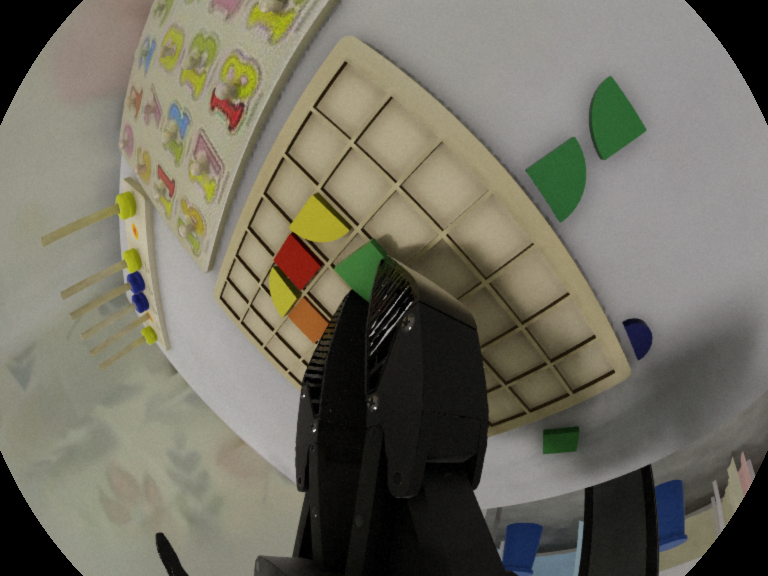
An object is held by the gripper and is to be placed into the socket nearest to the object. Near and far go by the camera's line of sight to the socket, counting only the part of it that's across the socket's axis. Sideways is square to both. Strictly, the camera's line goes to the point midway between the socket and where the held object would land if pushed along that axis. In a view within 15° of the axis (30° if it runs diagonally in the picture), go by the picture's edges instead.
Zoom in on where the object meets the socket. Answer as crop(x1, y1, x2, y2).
crop(310, 160, 470, 320)
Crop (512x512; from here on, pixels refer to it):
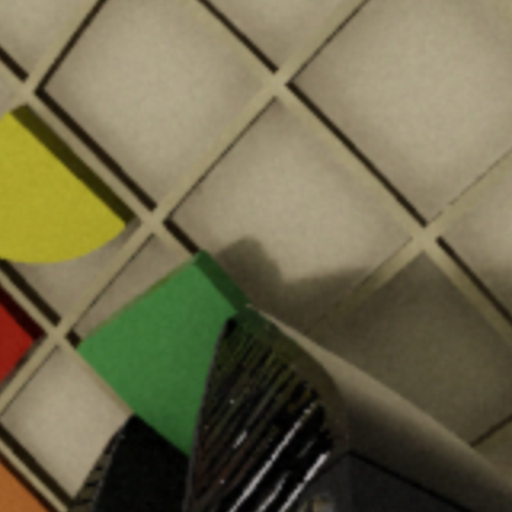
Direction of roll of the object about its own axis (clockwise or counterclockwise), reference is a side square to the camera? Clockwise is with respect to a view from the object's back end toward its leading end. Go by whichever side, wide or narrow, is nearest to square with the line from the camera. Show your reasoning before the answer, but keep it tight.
Across its leading end, its midline runs from (141, 292) to (253, 415)
Square to the camera, that would run from (122, 315) to (274, 395)
So it's rolled about 25° clockwise
Answer: clockwise
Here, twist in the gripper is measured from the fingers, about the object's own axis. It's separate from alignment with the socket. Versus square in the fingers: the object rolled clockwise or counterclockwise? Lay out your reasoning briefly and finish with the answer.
Across its leading end, its midline runs from (141, 292) to (253, 415)
Square in the fingers, that would run from (132, 301) to (263, 407)
So it's rolled about 10° clockwise
Answer: clockwise
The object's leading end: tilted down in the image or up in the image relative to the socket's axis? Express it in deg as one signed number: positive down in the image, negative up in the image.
-11
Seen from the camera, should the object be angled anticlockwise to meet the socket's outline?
Yes
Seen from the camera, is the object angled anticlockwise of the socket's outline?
No
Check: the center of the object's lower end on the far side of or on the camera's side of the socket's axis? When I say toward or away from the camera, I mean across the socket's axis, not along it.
camera's side
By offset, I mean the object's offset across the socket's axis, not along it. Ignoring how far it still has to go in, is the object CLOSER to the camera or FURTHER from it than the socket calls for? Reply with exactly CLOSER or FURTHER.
CLOSER
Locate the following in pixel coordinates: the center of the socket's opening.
(163, 347)
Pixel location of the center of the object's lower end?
(198, 355)
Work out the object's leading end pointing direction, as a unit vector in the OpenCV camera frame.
[0.25, -0.59, 0.77]
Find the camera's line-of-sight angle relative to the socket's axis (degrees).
37
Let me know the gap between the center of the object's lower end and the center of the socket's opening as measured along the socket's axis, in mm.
5.7
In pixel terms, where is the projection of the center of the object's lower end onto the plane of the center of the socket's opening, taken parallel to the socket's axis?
(213, 340)
